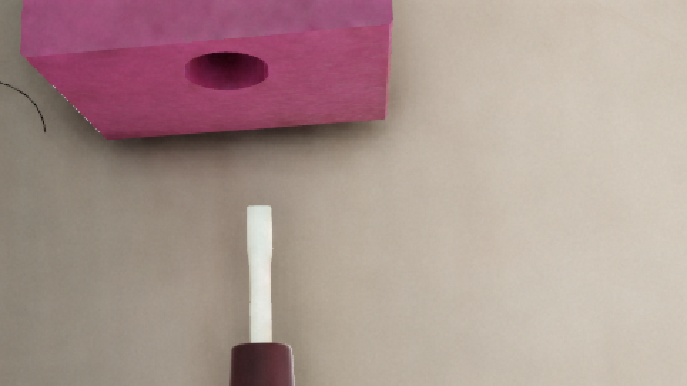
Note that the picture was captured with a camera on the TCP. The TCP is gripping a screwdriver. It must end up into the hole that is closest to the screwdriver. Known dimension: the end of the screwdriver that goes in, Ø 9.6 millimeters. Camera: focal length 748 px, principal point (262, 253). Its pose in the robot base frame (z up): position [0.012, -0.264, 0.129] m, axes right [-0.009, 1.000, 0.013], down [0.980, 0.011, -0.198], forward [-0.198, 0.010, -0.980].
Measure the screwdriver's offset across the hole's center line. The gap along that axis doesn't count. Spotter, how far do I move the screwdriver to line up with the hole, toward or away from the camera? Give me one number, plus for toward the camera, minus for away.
-4 mm
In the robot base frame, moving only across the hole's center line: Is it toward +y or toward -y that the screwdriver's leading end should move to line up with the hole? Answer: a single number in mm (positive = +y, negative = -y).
-5
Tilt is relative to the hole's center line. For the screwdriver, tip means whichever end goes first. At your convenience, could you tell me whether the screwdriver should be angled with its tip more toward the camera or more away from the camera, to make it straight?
Toward
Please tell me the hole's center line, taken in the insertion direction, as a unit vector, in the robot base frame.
[-1.00, -0.03, 0.00]
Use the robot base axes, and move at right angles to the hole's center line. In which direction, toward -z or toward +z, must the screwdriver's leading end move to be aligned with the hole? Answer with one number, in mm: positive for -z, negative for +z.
4
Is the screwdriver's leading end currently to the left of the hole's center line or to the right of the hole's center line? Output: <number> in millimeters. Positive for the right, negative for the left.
5
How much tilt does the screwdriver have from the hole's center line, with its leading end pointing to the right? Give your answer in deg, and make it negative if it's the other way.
0.4
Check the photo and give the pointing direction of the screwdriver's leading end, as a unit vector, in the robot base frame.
[-1.00, -0.03, -0.04]
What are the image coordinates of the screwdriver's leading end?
(258, 206)
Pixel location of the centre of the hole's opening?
(226, 71)
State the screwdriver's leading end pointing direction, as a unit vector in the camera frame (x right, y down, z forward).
[-0.02, -0.97, 0.23]
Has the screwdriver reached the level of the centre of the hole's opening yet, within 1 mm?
no
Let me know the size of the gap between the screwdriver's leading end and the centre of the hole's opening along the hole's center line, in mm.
25 mm
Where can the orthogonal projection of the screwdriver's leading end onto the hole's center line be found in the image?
(228, 213)
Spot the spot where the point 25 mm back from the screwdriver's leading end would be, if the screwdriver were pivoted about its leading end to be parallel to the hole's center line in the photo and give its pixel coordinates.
(262, 365)
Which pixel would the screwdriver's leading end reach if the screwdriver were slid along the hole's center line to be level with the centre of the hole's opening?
(255, 59)
